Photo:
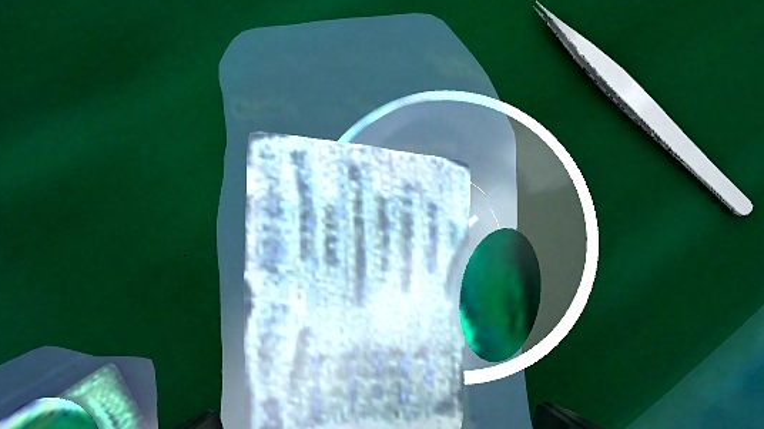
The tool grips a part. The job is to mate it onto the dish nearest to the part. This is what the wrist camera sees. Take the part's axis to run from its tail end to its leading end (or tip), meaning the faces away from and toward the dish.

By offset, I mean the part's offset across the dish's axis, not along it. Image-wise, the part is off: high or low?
Low
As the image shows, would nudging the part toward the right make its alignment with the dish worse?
No
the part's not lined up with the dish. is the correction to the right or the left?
to the right
